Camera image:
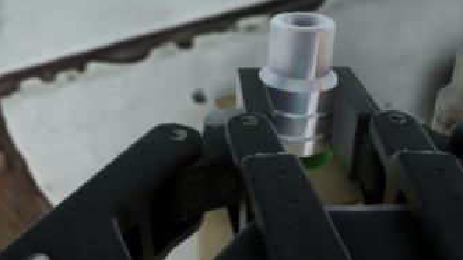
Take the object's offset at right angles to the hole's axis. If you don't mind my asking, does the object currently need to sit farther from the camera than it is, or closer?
closer
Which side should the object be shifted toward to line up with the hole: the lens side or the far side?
the lens side
